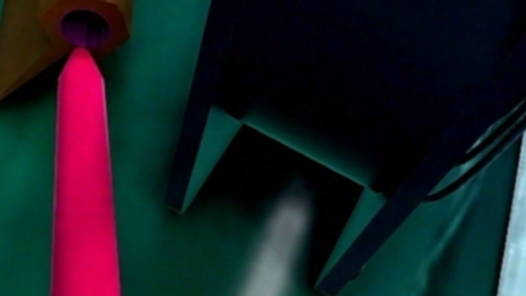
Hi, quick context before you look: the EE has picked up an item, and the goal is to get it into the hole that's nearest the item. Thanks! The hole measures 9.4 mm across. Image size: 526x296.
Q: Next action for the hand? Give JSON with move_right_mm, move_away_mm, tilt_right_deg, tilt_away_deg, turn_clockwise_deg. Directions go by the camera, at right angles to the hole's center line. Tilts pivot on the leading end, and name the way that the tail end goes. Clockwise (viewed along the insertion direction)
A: {"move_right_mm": 0.3, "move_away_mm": -5.8, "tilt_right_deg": -3, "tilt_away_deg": 24, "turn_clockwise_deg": 0}
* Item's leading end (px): (80, 57)
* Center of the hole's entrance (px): (85, 28)
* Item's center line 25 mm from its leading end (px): (81, 121)
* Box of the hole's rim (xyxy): [60, 9, 109, 46]
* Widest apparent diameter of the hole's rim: 50 px
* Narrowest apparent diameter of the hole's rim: 36 px
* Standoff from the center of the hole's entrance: 2 mm
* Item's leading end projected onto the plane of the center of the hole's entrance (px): (81, 50)
